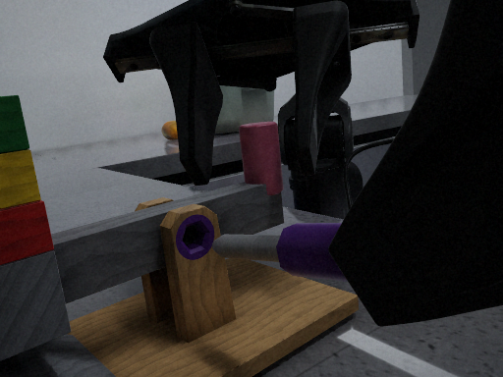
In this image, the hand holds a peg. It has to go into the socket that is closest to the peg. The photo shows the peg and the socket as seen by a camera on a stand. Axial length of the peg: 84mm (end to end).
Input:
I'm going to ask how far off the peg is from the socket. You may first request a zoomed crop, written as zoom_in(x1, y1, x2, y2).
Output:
zoom_in(160, 170, 280, 290)
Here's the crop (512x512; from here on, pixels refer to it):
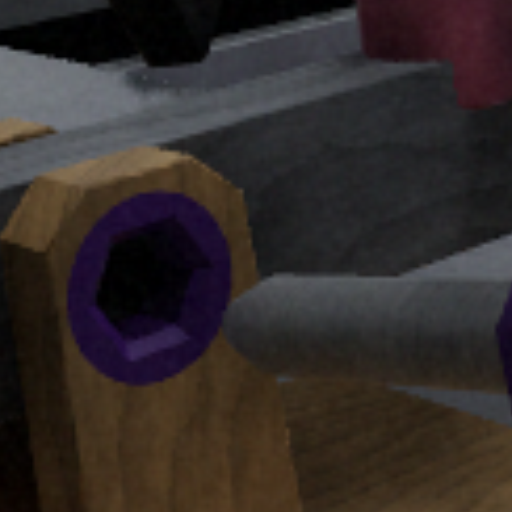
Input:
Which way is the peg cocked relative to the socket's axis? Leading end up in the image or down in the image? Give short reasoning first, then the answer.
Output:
Leading end at (240, 323)
20 mm back along its center line: (406, 331)
If it were straight, that would be at (399, 375)
The difference has a component of 43.6 px up in the image
At about 13.65 px/mm, that's 43.6 / 13.65 = 3.2 mm
Its tail end leans asin(3.2 / 20) = 9° that way, so its leading end points down in the image
=> Down
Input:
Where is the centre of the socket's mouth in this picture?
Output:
(151, 287)
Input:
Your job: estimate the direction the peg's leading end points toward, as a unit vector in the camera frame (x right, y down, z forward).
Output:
[-0.67, 0.06, 0.74]
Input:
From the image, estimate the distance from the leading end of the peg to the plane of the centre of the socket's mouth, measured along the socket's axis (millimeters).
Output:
13.4 mm
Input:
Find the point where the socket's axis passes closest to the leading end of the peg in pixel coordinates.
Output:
(241, 316)
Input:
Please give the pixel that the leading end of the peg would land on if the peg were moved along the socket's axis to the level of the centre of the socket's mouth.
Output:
(149, 294)
